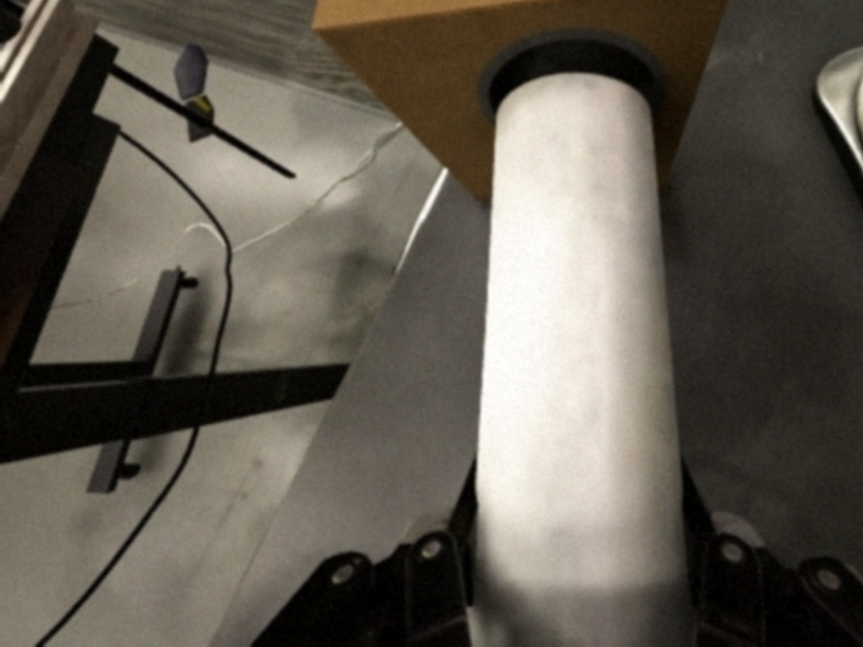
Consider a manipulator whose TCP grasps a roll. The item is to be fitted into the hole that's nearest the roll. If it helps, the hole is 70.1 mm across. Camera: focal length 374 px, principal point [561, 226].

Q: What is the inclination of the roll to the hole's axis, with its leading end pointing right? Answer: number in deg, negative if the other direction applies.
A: 1
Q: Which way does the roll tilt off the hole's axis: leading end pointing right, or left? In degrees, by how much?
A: Right, 1°
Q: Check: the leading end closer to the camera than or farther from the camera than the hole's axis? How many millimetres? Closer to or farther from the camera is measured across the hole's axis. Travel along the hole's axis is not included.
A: Farther, 2.8 mm
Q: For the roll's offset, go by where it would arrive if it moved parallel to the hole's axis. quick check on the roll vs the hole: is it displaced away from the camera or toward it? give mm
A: away from the camera, 2.8 mm
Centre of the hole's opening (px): [571, 103]
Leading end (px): [573, 124]
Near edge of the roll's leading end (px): [571, 71]
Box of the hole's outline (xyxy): [488, 39, 654, 144]
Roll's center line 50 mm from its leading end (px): [574, 236]
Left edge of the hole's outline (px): [490, 107]
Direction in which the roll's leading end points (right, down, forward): [0.00, -0.95, 0.30]
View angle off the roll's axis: 57°
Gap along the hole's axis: 8.5 mm
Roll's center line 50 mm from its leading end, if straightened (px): [577, 236]
